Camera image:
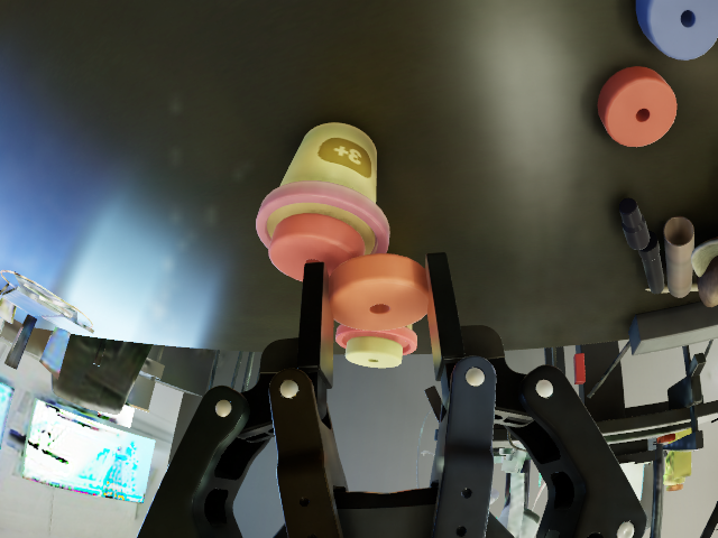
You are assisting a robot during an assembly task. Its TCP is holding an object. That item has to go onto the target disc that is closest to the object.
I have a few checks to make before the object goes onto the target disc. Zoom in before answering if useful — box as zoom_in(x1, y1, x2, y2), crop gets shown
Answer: zoom_in(220, 110, 560, 450)
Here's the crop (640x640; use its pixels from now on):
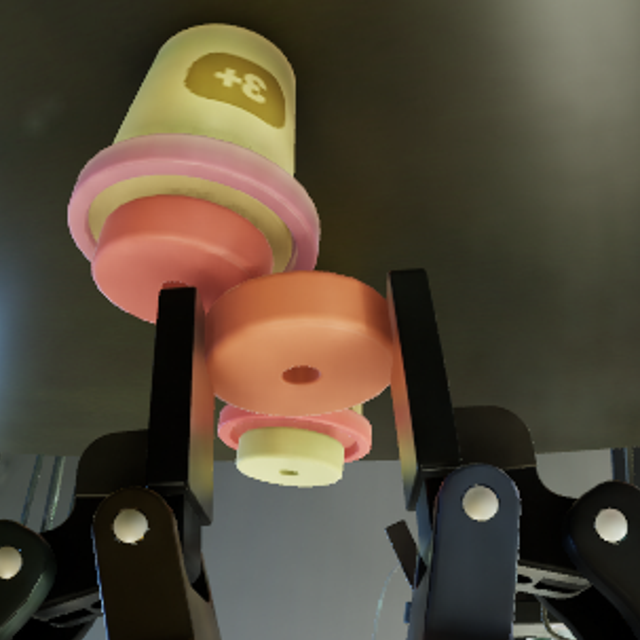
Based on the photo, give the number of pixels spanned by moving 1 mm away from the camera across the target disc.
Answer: 2.4
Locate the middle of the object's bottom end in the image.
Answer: (298, 326)
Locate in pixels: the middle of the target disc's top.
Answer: (177, 291)
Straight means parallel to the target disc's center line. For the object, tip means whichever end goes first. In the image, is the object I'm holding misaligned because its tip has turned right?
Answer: No
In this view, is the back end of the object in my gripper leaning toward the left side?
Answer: No
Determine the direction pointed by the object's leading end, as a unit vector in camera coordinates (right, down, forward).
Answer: [-0.01, -0.82, 0.58]
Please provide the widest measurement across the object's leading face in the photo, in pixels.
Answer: 192 px
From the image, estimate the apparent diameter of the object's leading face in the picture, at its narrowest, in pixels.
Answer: 105 px
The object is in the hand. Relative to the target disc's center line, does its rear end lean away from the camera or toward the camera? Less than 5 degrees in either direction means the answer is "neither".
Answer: toward
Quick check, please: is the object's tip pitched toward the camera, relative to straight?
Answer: No
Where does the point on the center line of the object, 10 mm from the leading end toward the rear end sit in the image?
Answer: (300, 371)
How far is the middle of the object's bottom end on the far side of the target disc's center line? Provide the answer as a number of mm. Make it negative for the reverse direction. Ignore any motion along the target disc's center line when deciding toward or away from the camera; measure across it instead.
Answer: -5.0
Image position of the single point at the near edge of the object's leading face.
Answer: (315, 267)
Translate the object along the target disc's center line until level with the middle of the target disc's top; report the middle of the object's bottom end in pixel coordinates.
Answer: (301, 299)
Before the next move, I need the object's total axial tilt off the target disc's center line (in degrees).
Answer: 9.7 degrees
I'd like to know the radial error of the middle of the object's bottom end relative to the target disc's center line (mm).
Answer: 25.2 mm
